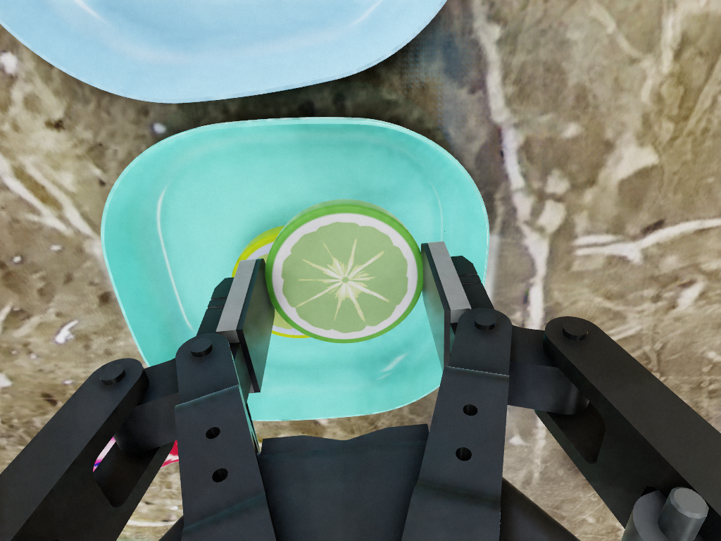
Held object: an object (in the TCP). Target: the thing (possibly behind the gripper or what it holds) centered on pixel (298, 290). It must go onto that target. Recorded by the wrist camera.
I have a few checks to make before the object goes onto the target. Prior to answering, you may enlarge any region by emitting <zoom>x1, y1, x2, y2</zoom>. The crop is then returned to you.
<zoom>210, 100, 580, 470</zoom>
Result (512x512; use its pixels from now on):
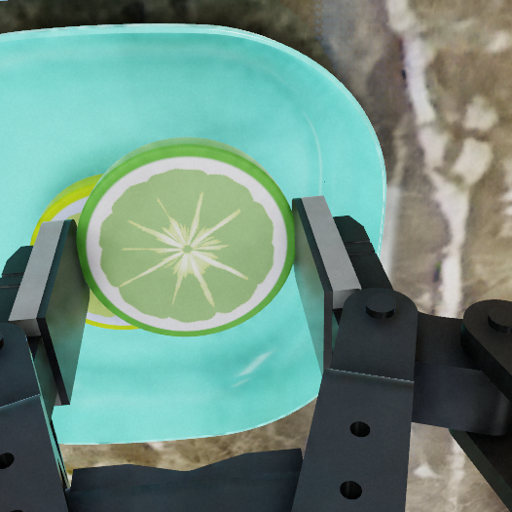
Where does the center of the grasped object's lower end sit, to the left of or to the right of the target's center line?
Right
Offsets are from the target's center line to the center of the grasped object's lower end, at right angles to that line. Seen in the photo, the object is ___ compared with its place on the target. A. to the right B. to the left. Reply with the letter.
A
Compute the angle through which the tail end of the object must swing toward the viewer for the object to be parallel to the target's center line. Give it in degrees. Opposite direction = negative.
-5
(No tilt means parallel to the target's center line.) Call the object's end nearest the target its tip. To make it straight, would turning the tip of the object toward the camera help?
Yes
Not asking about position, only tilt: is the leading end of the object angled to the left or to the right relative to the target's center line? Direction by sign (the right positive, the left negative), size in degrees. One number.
1
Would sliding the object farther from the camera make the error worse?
No
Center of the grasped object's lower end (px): [186, 232]
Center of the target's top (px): [122, 263]
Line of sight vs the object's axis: 29°
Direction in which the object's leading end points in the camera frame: [-0.05, -0.49, 0.87]
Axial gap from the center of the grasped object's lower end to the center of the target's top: 20.8 mm
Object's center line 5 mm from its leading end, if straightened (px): [187, 244]
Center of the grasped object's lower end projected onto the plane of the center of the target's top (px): [183, 188]
